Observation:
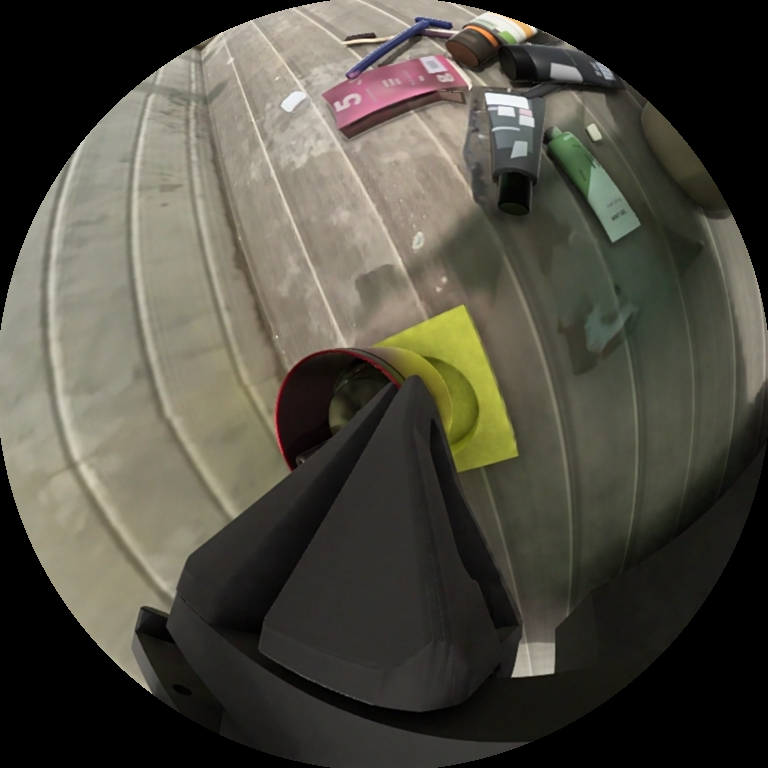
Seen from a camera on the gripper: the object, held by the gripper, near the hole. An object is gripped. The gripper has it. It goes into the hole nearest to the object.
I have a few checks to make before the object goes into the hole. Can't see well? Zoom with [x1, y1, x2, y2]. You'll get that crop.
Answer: [300, 260, 530, 490]
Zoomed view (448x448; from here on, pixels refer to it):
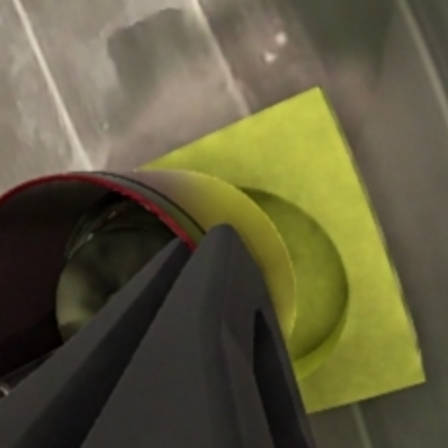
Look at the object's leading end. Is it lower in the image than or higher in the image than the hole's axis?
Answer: Higher
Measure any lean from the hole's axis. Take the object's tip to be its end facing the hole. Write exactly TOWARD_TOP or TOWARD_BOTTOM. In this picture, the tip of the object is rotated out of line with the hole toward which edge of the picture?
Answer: TOWARD_BOTTOM
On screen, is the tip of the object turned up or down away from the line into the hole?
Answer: down
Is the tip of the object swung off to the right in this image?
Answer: Yes.
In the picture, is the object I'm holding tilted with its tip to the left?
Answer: No
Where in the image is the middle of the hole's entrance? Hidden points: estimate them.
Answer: [237, 296]
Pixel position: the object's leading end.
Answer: [176, 292]
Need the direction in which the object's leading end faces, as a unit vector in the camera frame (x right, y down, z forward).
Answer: [0.41, -0.13, 0.90]
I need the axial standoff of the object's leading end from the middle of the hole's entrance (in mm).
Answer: 20.6 mm
